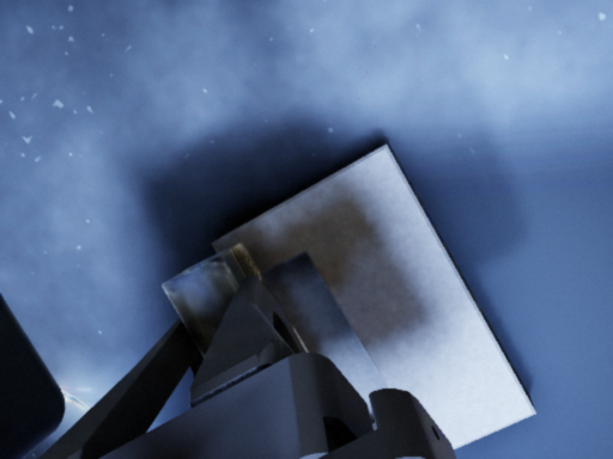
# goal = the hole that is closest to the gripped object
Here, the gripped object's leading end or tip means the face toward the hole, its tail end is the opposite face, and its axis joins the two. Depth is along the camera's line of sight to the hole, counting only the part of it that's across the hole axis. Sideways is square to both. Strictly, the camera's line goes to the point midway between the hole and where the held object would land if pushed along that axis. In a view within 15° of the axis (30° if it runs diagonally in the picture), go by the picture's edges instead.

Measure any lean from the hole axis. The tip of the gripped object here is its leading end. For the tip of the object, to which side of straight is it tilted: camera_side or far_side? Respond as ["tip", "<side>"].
["tip", "far_side"]
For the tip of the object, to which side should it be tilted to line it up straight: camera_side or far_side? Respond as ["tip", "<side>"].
["tip", "camera_side"]
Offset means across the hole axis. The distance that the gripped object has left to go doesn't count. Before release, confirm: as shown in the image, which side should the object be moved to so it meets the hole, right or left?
Right
